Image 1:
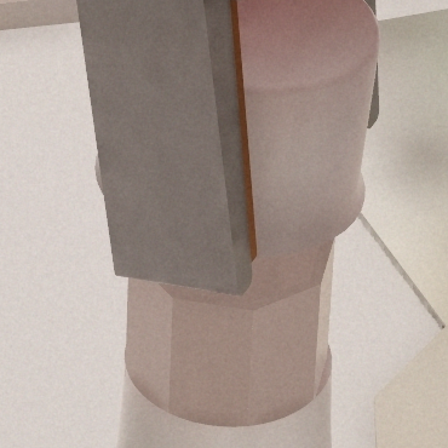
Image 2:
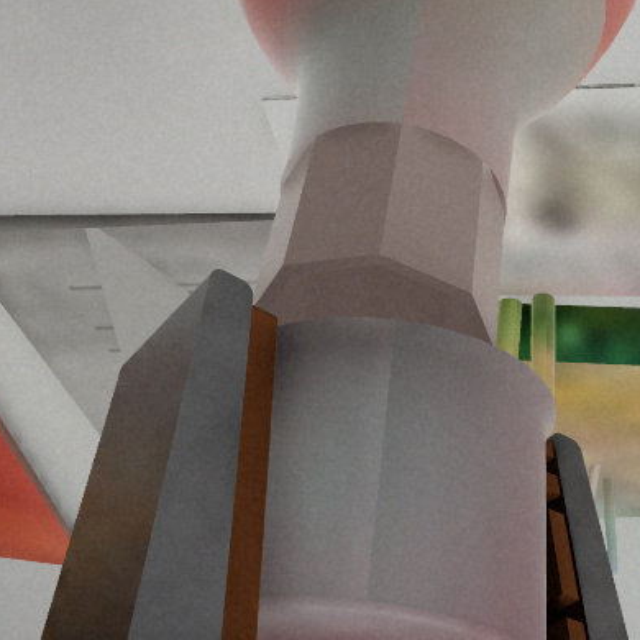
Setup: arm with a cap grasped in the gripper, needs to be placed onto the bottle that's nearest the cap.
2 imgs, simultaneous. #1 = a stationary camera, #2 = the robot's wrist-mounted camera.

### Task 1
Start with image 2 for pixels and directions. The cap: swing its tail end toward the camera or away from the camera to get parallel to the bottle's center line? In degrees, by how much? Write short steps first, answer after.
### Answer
Leading end at (382, 408)
10 mm back along its center line: (371, 513)
If it were straight, that would be at (367, 509)
The difference has a component of 4.0 px away from the camera
At about 5.11 px/mm, that's 4.0 / 5.11 = 0.8 mm
Its tail end leans asin(0.8 / 10) = 5° that way, so its leading end points toward the camera
Answer: Toward, 5 deg
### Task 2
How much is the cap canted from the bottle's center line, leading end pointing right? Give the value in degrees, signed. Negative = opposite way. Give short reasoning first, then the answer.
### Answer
Leading end at (382, 408)
10 mm back along its center line: (371, 513)
If it were straight, that would be at (367, 509)
The difference has a component of 4.9 px right
At about 11.65 px/mm, that's 4.9 / 11.65 = 0.4 mm
Its tail end leans asin(0.4 / 10) = 2° that way, so its leading end points left
Answer: -2
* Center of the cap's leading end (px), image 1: (230, 177)
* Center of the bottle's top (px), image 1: (233, 244)
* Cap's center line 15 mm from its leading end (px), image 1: (244, 69)
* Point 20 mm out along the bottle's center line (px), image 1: (239, 107)
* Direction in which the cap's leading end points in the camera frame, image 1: [-0.10, 0.81, 0.58]
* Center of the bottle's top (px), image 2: (370, 334)
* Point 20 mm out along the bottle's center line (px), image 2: (338, 526)
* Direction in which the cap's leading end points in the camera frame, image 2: [0.10, -0.80, 0.59]
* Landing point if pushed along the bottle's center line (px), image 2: (393, 336)
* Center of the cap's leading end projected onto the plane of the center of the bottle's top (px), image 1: (227, 232)
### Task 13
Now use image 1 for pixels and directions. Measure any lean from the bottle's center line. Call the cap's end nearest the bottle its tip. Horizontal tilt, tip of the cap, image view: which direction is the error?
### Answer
Left
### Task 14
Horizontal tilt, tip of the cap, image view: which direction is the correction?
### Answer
Right
